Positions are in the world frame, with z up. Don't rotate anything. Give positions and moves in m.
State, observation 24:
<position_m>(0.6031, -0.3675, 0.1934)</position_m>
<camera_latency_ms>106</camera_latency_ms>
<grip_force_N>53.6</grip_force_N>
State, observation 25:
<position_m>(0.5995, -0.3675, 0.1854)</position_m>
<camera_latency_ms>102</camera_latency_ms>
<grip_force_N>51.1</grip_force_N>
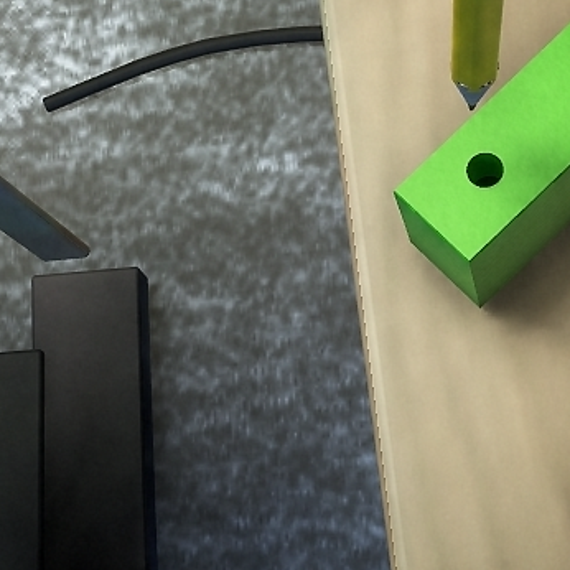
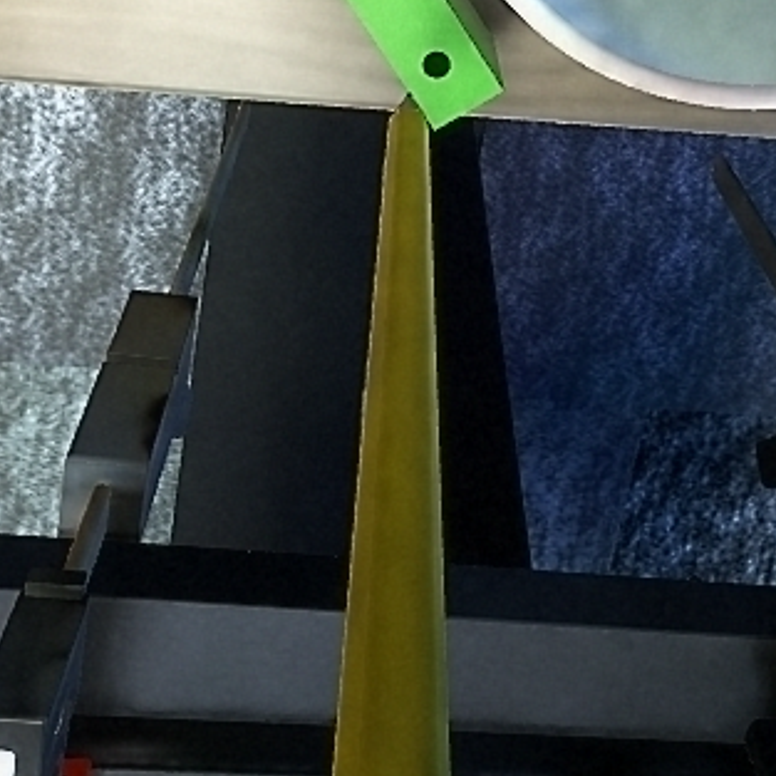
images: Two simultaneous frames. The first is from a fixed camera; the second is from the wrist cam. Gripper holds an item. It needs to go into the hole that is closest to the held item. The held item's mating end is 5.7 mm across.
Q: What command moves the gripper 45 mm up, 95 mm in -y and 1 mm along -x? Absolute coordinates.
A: (0.5985, -0.4625, 0.2304)
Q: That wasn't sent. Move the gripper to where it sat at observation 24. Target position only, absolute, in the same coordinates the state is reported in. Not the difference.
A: (0.6031, -0.3675, 0.1934)
